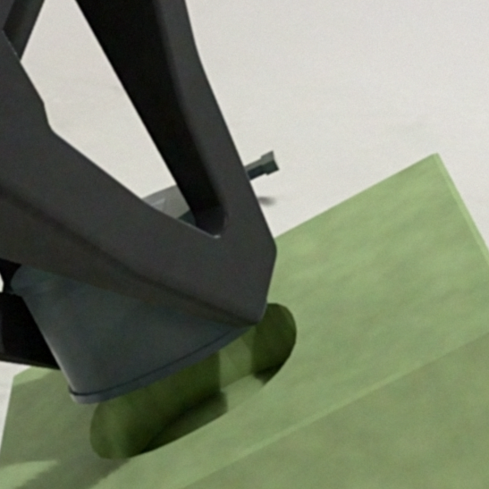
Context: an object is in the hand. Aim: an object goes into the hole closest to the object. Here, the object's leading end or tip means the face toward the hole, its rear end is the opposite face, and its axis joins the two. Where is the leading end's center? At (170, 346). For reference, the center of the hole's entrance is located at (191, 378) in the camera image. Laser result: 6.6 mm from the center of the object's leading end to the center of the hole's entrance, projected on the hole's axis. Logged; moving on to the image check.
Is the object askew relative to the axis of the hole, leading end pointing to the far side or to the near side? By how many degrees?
7 degrees to the near side

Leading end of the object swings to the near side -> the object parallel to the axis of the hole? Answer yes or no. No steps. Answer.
no
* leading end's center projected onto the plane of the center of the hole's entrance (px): (191, 378)
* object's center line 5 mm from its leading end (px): (155, 318)
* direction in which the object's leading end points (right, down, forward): [0.43, 0.87, 0.25]

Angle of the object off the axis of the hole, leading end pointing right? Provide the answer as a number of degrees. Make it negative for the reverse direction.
-6

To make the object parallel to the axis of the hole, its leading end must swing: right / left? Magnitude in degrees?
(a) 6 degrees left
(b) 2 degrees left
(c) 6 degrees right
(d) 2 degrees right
c
